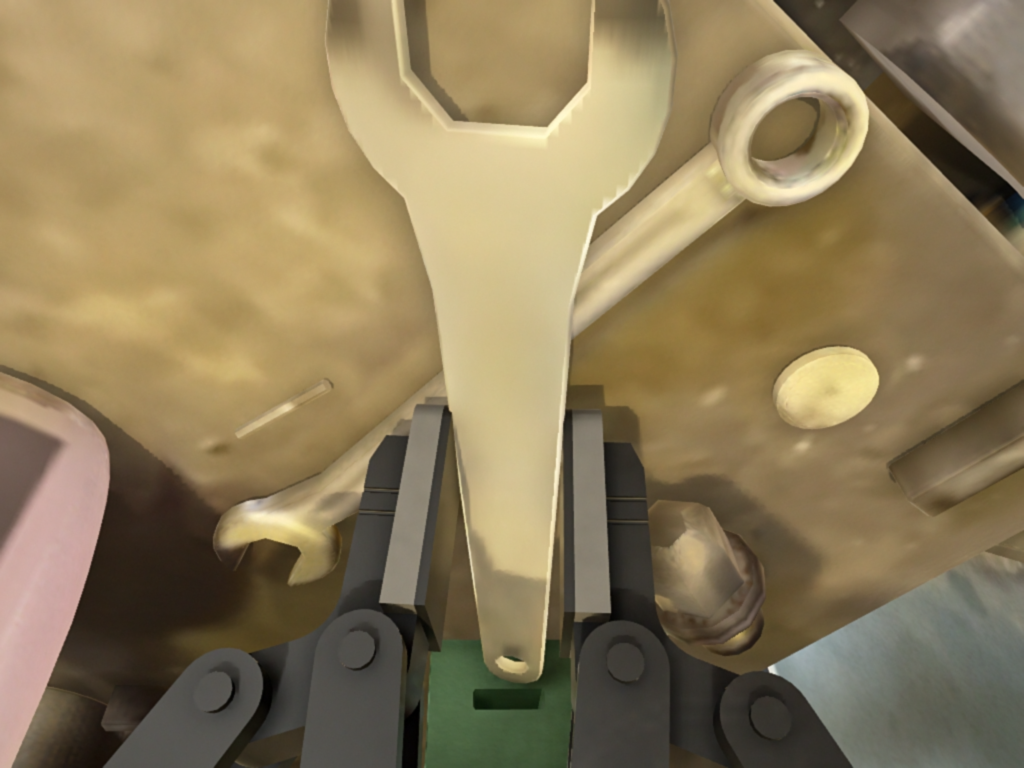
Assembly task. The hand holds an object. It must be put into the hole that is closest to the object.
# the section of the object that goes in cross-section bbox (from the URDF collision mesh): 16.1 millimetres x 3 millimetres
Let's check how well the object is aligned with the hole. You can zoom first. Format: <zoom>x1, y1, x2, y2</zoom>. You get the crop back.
<zoom>420, 550, 630, 760</zoom>
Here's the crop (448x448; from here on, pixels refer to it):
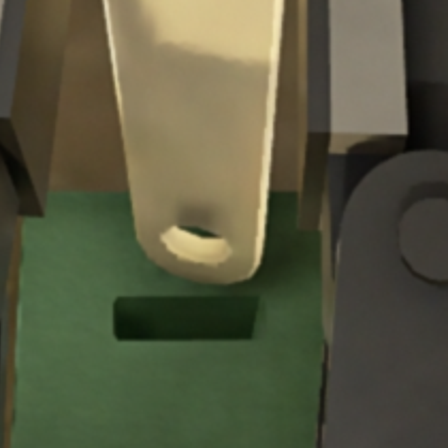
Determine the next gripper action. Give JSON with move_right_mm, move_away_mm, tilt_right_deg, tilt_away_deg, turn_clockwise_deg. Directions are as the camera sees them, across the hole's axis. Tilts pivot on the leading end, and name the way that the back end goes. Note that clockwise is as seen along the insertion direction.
{"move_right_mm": -0.5, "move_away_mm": -5.1, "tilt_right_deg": 4, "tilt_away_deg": 0, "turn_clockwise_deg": -14}
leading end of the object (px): [200, 272]
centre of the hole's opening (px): [189, 318]
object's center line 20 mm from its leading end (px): [198, 188]
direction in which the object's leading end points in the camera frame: [0.02, 0.75, 0.67]
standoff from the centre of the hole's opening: 1.3 mm
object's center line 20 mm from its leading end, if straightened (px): [211, 190]
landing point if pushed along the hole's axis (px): [199, 277]
